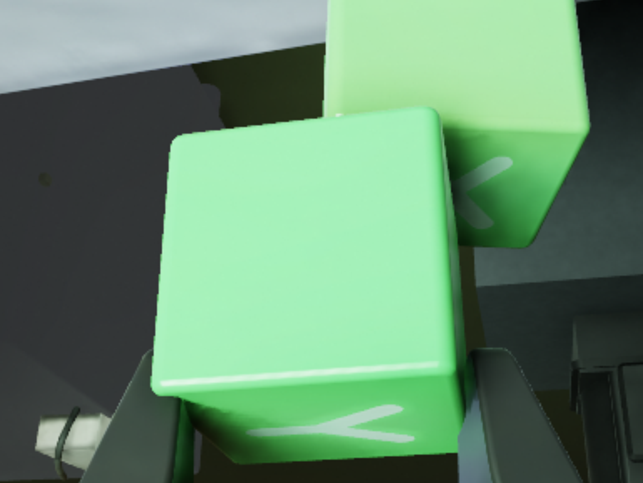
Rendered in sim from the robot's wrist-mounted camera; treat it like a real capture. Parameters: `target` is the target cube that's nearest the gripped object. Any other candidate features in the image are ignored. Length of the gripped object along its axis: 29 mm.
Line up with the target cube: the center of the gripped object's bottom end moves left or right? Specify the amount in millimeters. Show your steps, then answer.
Leading end at (326, 187), target cube at (441, 193)
Gap along the axis ≈ 1.4 mm
Pushed straight on, it lands at (326, 177)
Its miss has a component of 115.4 px left
Scale that way ≈ 8.26 px/mm
Offset = 115.4 / 8.26 = 14.0 mm
Answer: 14.0 mm right

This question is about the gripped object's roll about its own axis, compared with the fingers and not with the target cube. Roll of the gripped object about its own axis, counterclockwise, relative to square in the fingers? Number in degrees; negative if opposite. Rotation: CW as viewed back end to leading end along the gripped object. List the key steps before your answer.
Across its leading end, its midline runs from (208, 199) to (449, 174)
Square in the fingers, that would run from (202, 185) to (448, 189)
So it's rolled about 13° counterclockwise
Answer: 13

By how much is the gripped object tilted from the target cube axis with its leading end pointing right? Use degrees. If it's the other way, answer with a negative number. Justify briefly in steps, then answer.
Leading end at (326, 187)
20 mm back along its center line: (326, 344)
If it were straight, that would be at (322, 344)
The difference has a component of 4.6 px right
At about 9.1 px/mm, that's 4.6 / 9.1 = 0.5 mm
Its back end leans asin(0.5 / 20) = 1° that way, so its leading end points left
Answer: -1

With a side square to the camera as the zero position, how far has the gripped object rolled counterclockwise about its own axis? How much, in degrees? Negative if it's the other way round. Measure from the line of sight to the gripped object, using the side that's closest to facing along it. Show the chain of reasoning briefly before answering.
Across its leading end, its midline runs from (208, 199) to (449, 174)
Square to the camera, that would run from (203, 187) to (448, 186)
So it's rolled about 11° counterclockwise
Answer: 11

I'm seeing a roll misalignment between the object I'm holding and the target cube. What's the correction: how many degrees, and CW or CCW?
13° CW

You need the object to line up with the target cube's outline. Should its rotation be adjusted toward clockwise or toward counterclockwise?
It should be adjusted toward clockwise.

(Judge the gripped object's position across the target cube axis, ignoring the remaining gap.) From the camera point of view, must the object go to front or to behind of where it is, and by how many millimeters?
To behind, 4.2 mm
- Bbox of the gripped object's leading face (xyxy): [166, 99, 457, 253]
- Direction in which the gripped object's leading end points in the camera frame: [-0.01, -0.90, 0.43]
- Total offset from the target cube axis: 14.6 mm
